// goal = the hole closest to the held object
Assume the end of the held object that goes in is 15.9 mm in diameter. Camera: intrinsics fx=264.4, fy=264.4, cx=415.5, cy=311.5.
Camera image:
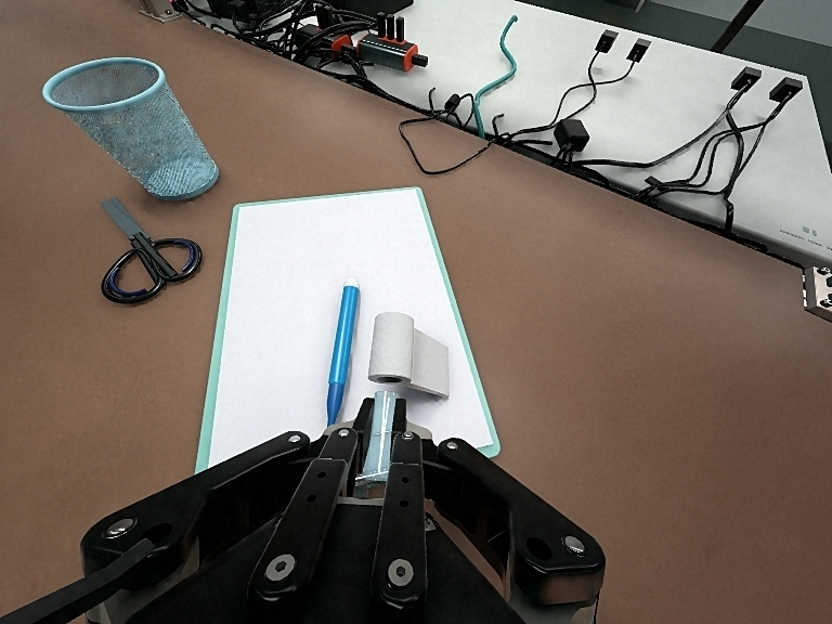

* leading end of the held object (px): (387, 394)
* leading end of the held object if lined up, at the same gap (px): (388, 395)

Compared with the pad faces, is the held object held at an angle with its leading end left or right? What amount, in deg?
right, 0.8°

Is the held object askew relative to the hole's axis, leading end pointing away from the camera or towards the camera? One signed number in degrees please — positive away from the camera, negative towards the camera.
5.2

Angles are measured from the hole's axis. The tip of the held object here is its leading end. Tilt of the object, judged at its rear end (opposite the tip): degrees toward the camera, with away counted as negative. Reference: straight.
5.2°

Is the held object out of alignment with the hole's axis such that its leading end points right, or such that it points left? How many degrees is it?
right, 1.5°

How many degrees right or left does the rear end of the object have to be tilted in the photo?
1.5° right.
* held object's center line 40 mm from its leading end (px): (378, 469)

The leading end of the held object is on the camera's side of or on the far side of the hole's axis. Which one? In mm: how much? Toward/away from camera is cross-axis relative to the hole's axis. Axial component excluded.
Hard to tell from this view: probably between 8.0 mm to the camera's side and 5.0 mm to the far side. A closer look or another angle would help.
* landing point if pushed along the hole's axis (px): (388, 378)
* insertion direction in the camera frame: [0.04, -0.89, 0.46]
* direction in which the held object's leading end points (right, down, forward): [0.06, -0.84, 0.54]
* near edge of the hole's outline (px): (389, 376)
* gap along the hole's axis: 9.9 mm
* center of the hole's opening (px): (389, 379)
